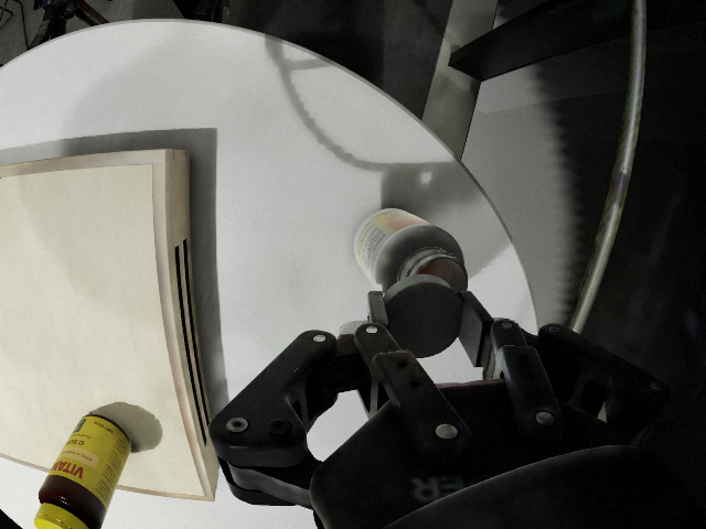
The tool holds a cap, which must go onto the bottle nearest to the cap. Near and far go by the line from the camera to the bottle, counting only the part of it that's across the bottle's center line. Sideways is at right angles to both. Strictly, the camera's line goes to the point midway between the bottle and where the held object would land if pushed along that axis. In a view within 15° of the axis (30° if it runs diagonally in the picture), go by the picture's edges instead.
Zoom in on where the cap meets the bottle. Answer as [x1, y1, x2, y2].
[290, 210, 500, 420]
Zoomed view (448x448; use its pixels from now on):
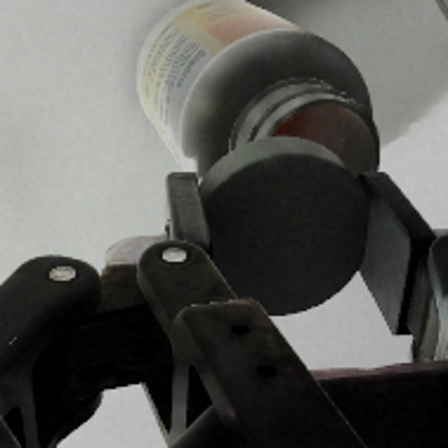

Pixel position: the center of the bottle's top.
(319, 166)

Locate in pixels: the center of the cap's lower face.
(275, 218)

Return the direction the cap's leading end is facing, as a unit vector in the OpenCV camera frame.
[-0.02, -0.30, 0.96]

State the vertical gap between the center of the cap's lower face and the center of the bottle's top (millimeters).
12

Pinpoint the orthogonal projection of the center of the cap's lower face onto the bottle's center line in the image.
(338, 184)

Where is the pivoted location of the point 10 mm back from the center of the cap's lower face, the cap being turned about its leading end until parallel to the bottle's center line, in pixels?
(291, 237)

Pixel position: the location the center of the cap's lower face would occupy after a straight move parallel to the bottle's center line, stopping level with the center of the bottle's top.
(259, 199)

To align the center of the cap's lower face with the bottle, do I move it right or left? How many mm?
16 mm right

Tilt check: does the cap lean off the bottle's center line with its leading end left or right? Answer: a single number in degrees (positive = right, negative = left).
7

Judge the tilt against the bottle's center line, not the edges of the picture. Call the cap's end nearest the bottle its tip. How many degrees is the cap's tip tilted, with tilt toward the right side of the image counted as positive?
7°

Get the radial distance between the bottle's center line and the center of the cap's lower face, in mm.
17
